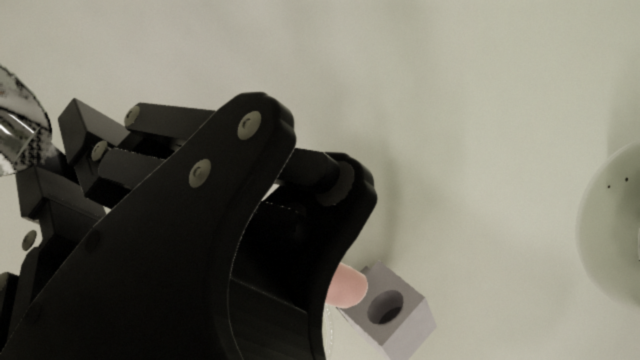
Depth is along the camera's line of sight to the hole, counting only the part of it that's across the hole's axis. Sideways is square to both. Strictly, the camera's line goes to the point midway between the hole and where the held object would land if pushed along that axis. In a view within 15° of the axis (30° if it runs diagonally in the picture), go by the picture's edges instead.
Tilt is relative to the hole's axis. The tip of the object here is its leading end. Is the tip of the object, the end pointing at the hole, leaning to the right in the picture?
Yes
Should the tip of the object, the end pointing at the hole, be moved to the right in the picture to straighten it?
No
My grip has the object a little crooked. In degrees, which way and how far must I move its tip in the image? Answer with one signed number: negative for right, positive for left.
19°
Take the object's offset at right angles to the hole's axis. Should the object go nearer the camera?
No
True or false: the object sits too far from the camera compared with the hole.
False
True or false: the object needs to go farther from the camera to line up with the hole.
True
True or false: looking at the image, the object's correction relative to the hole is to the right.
True
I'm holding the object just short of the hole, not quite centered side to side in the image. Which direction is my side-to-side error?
Leftward.
